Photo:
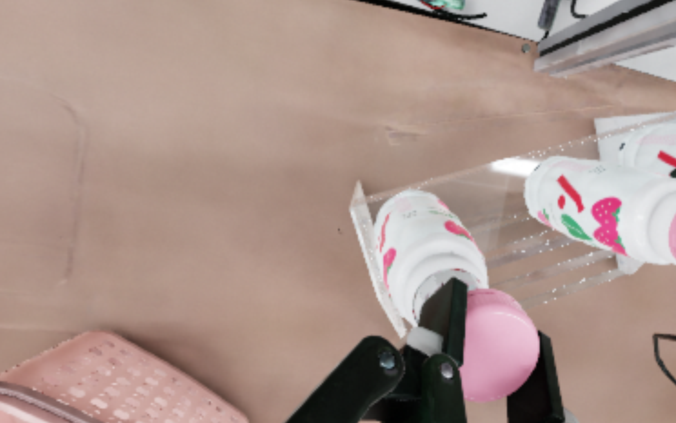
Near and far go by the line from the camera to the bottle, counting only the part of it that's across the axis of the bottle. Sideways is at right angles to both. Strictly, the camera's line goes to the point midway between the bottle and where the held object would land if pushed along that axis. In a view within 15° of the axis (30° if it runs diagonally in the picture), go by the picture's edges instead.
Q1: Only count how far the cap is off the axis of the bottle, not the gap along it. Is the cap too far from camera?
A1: Yes

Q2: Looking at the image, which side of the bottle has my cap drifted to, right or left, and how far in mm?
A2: Right, 5 mm

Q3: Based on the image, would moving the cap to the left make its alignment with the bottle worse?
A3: No

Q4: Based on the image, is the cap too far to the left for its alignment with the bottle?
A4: No
